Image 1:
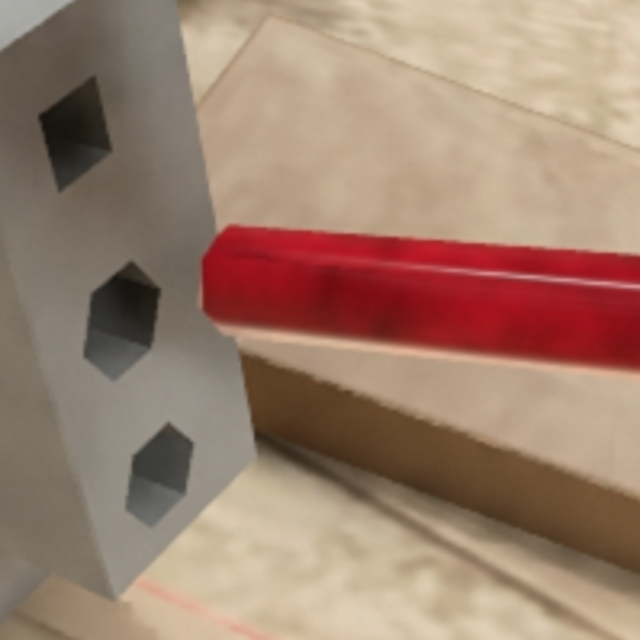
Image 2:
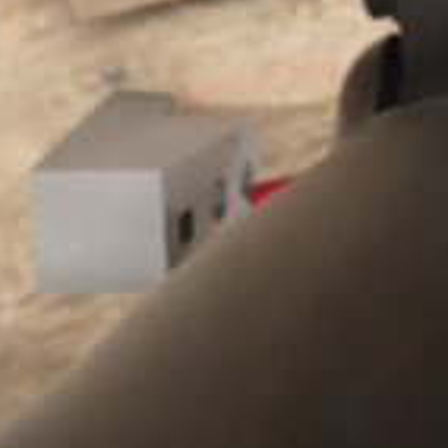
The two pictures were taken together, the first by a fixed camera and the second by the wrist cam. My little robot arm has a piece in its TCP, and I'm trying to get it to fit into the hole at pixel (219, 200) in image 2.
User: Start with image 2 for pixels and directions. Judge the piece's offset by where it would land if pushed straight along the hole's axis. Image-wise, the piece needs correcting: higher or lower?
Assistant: Higher
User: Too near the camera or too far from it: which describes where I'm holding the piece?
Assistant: Too near the camera.
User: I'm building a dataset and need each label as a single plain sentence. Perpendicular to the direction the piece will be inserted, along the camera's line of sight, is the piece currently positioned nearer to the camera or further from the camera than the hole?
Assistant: It is positioned nearer to the camera.
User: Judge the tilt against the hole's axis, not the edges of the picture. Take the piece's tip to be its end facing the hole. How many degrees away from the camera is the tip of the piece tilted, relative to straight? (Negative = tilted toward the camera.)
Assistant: 5°
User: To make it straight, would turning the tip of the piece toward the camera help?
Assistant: Yes
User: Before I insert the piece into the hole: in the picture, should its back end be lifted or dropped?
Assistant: Dropped
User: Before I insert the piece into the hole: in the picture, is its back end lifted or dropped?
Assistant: Lifted
